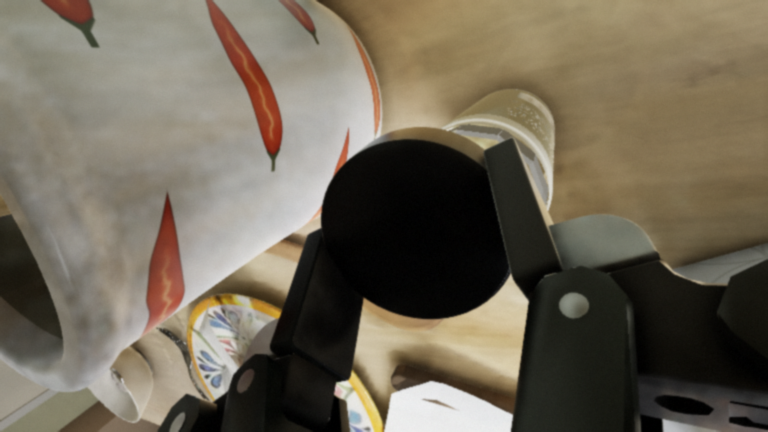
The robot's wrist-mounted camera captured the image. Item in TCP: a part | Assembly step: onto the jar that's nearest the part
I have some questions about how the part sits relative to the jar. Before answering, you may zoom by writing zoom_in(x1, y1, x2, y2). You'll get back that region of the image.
zoom_in(280, 70, 630, 420)
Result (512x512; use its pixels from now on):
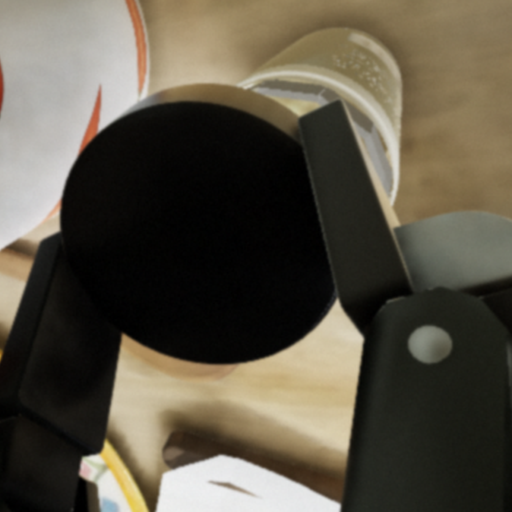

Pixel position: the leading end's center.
(207, 216)

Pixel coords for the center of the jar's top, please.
(271, 195)

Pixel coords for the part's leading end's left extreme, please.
(85, 199)

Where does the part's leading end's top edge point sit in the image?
(213, 81)

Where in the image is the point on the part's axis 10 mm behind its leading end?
(194, 240)

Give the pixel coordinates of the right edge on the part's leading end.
(347, 235)

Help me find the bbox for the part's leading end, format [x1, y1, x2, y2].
[86, 84, 348, 325]

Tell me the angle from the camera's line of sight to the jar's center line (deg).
25

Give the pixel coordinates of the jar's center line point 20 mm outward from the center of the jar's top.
(245, 236)

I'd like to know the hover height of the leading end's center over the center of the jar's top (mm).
14.8

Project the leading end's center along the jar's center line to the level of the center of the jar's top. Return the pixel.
(230, 189)

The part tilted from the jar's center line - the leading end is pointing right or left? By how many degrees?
7 degrees left
